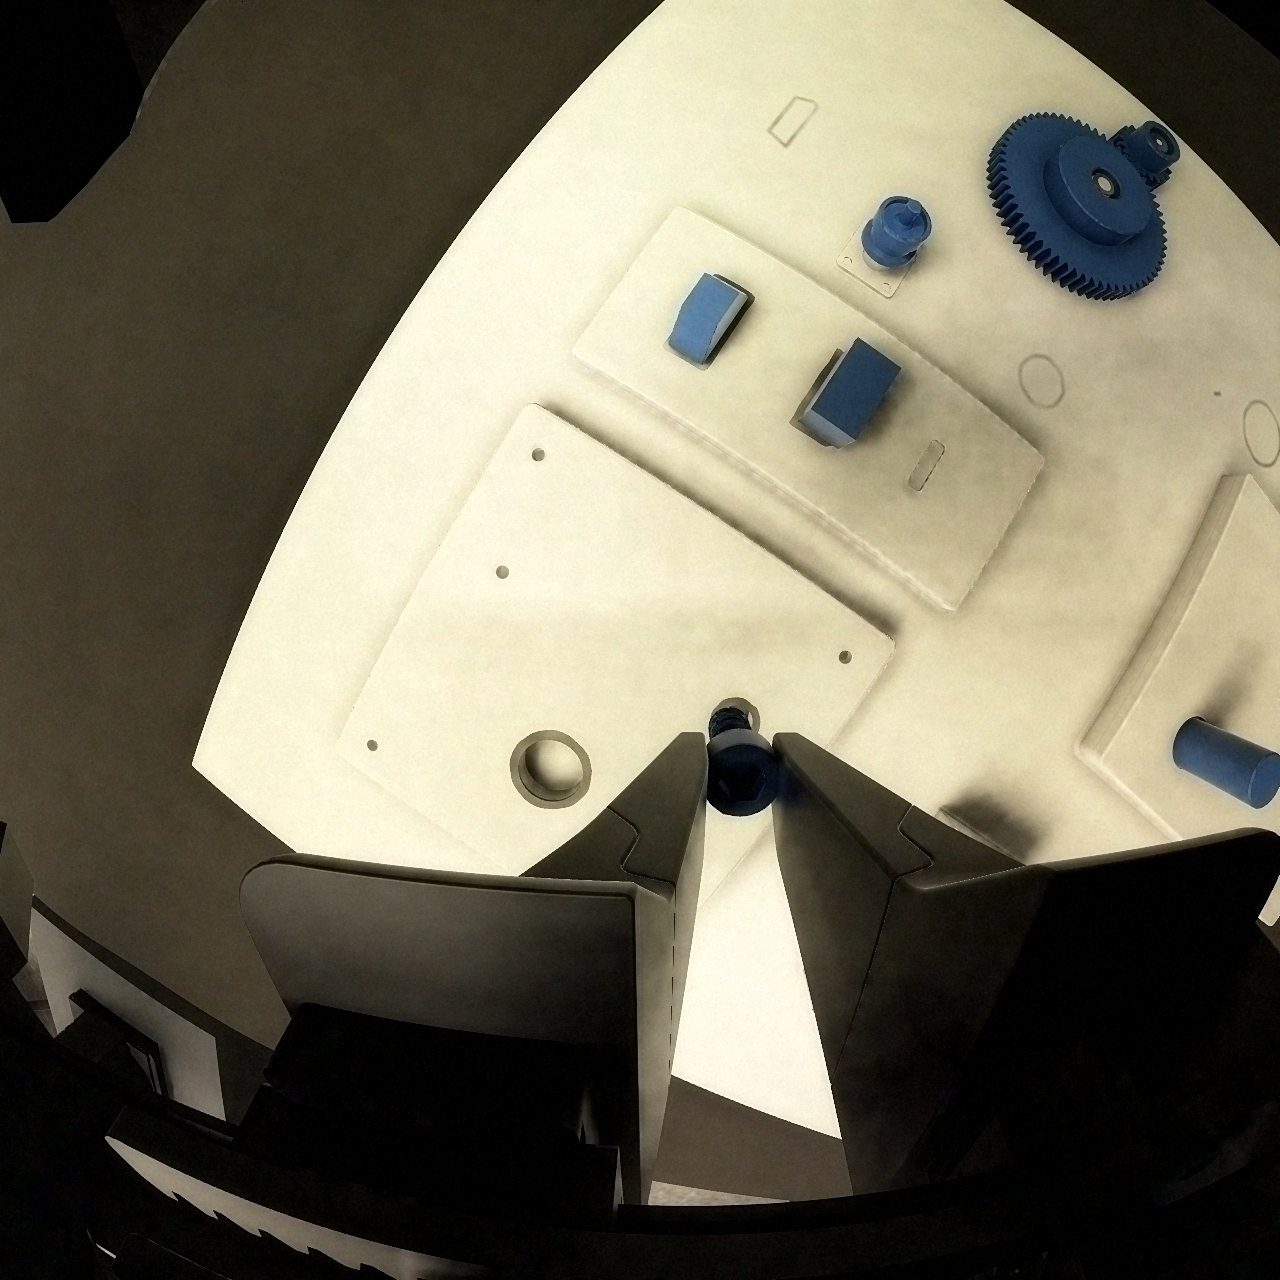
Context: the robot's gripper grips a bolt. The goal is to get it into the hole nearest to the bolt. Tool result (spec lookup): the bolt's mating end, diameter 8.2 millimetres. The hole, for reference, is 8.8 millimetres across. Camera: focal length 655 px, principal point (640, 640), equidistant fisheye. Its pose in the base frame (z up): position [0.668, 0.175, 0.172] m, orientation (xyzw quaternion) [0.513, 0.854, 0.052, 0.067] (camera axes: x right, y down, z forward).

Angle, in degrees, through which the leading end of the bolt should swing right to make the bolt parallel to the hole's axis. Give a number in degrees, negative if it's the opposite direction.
0

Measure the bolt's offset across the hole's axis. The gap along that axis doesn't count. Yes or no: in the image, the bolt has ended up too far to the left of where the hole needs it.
Yes

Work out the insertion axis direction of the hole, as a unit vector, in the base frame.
[0.00, 0.00, -1.00]

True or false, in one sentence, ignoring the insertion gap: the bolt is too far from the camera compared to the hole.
False, it is not too far from the camera.

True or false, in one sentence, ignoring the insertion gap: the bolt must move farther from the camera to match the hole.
True, it must move farther from the camera.

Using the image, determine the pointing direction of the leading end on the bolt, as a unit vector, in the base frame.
[-0.02, -0.02, -1.00]

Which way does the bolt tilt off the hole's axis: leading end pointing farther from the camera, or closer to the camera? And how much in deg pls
2° closer

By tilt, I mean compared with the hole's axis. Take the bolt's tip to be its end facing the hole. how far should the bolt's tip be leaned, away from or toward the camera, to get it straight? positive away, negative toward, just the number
+2°

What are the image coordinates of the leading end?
(728, 725)

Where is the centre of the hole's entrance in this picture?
(735, 722)

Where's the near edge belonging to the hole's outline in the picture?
(730, 705)

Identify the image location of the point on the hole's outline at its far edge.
(739, 738)

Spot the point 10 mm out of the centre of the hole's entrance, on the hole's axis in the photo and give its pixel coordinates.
(738, 734)

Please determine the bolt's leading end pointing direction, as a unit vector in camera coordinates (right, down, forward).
[0.05, -0.19, 0.98]

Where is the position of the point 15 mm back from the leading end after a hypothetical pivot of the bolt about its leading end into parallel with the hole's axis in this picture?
(734, 750)

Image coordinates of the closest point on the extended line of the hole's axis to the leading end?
(747, 766)

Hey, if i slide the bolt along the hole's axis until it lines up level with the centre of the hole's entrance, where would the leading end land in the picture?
(719, 688)
